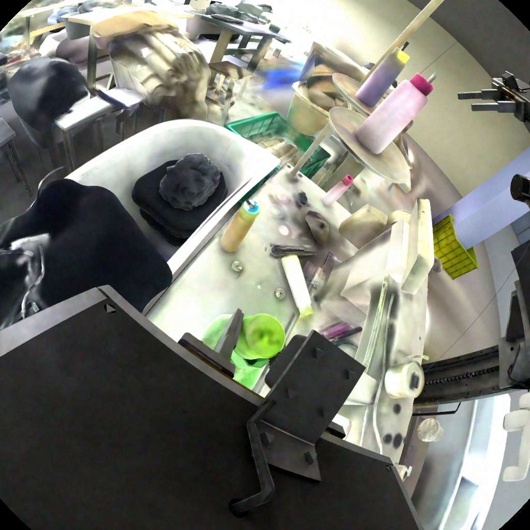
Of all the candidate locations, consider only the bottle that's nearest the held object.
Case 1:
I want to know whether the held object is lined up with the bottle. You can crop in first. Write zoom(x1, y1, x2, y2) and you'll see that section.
zoom(190, 300, 290, 400)
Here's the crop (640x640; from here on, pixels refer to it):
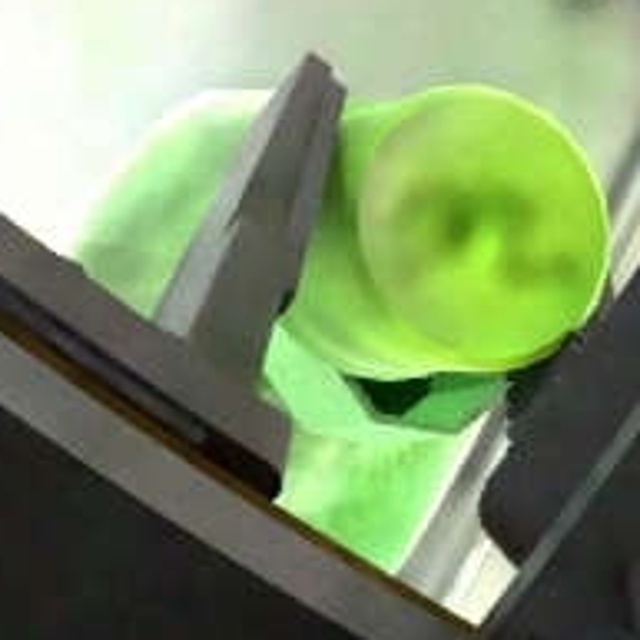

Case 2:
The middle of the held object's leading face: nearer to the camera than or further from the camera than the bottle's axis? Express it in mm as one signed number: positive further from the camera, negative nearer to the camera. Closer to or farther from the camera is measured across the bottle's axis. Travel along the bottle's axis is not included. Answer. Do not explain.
-3.9

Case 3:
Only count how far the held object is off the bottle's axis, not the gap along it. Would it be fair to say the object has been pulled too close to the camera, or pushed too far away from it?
pulled
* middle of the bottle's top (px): (429, 325)
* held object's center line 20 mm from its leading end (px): (438, 220)
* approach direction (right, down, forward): [-0.41, 0.41, 0.81]
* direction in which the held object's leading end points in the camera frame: [-0.40, 0.39, 0.83]
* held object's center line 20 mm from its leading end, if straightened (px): (439, 216)
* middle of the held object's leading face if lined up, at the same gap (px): (438, 323)
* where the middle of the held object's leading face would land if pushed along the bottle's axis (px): (372, 244)
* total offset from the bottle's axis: 13.4 mm
